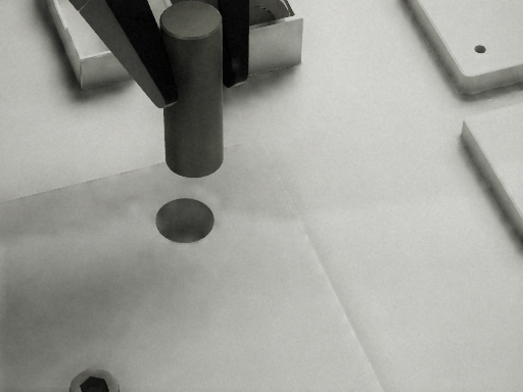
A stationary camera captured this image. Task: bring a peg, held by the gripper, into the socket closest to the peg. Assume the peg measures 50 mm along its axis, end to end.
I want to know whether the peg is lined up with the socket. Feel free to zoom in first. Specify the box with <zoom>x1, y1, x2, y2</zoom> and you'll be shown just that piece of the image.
<zoom>70, 0, 380, 310</zoom>
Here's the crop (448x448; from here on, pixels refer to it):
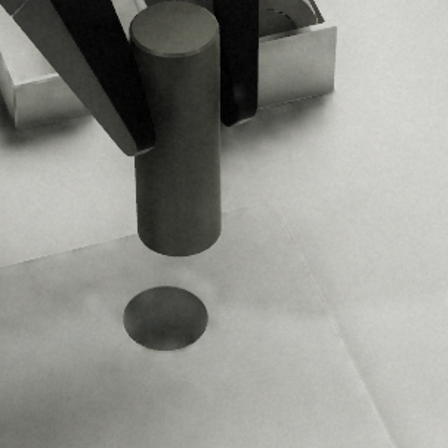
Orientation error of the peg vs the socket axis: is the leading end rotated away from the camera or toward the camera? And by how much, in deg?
toward, 5°
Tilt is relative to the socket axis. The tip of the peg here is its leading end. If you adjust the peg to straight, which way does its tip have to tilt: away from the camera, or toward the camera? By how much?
Away from the camera, 5 degrees
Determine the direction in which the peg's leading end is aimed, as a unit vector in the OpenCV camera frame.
[-0.01, 0.72, 0.69]
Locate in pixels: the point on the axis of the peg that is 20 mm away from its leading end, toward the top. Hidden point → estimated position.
(177, 151)
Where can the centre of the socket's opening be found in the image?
(165, 318)
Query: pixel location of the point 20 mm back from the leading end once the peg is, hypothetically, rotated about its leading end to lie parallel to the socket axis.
(178, 157)
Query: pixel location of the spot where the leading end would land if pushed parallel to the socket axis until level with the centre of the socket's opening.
(180, 318)
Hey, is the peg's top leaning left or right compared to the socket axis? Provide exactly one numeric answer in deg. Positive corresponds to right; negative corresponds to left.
-1
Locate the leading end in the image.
(179, 229)
